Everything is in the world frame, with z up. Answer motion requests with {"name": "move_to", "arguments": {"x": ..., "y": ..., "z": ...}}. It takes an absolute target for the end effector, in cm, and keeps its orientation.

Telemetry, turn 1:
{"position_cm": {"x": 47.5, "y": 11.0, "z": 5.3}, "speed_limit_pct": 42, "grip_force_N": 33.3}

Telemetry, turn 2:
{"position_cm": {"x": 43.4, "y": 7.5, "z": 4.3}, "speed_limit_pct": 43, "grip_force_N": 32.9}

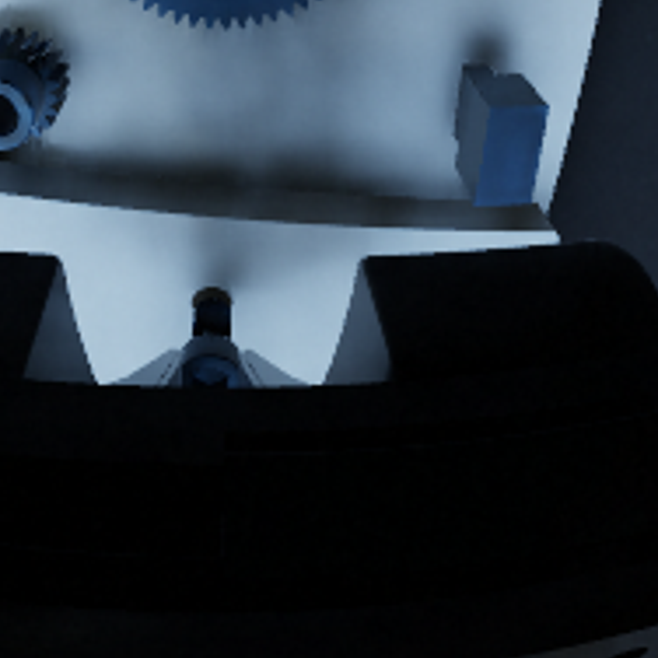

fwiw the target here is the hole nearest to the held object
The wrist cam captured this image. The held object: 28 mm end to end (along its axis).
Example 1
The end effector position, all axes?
{"x": 43.4, "y": 7.5, "z": 4.3}
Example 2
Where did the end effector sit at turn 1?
{"x": 47.5, "y": 11.0, "z": 5.3}
